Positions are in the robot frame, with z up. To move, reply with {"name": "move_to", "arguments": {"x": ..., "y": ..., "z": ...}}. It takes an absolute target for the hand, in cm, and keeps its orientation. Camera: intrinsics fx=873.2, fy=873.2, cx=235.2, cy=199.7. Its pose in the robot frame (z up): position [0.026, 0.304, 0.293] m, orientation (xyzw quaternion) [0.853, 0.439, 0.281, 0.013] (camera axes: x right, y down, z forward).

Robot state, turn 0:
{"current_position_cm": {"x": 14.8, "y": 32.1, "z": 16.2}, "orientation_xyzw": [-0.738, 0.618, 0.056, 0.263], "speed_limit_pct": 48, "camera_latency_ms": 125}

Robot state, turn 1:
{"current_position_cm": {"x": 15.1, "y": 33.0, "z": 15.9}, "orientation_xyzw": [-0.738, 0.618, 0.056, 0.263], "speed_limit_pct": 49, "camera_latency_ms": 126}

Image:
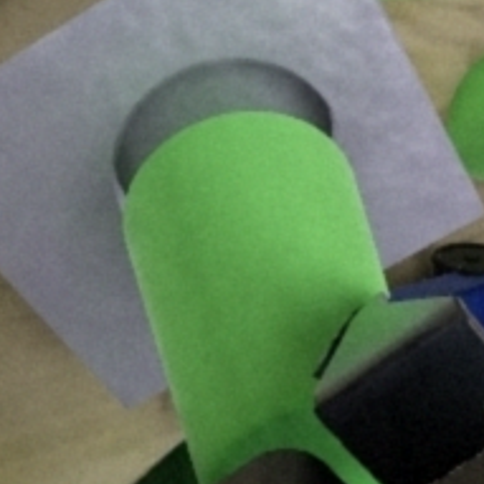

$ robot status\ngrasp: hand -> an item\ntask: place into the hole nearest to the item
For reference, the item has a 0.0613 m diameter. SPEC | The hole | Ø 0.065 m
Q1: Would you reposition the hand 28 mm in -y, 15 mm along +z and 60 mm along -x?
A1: {"name": "move_to", "arguments": {"x": 9.1, "y": 30.2, "z": 17.4}}
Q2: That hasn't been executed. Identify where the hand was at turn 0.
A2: {"x": 14.8, "y": 32.1, "z": 16.2}
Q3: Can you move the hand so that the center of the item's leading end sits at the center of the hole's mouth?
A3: {"name": "move_to", "arguments": {"x": 14.8, "y": 33.9, "z": 14.0}}
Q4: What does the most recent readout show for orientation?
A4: [-0.738, 0.618, 0.056, 0.263]
